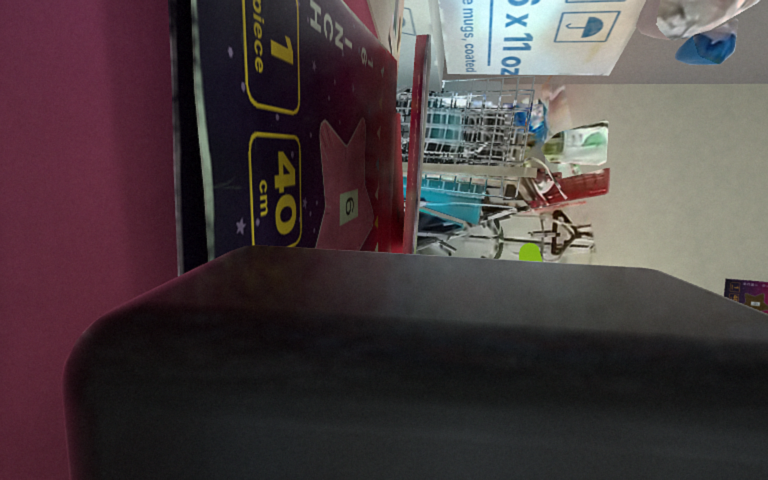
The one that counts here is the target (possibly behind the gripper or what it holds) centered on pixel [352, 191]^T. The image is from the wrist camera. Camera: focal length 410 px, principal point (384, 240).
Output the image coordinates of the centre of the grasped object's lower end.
(406, 197)

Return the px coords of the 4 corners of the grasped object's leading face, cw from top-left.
(415, 35), (423, 34), (392, 478), (402, 240)

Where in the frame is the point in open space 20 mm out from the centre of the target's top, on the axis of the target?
(389, 193)

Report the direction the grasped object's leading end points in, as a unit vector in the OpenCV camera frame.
[-1.00, -0.06, 0.04]

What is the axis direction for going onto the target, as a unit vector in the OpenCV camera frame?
[-0.98, -0.07, 0.20]

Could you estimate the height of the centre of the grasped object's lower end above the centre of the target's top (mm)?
23.6 mm

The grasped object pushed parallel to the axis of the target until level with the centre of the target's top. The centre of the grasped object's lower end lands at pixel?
(368, 195)

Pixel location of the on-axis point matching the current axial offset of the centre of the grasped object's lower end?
(396, 193)

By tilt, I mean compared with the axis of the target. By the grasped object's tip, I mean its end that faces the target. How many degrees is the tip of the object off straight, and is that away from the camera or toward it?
9.7°, toward the camera

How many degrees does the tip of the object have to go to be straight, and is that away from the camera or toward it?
9.7°, away from the camera

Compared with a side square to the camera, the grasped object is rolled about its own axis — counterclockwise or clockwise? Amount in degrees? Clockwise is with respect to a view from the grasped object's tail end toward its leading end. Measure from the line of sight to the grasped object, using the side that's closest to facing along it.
counterclockwise, 20.5°

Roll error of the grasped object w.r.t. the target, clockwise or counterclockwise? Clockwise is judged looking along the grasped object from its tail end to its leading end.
counterclockwise

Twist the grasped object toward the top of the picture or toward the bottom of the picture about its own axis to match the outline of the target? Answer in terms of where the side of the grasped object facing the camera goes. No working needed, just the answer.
up

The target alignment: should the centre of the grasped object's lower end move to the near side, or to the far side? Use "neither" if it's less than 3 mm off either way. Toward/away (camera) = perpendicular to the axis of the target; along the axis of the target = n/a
near side

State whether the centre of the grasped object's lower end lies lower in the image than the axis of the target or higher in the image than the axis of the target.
lower

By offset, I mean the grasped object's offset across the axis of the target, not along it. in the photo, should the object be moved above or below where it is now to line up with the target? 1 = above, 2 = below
1
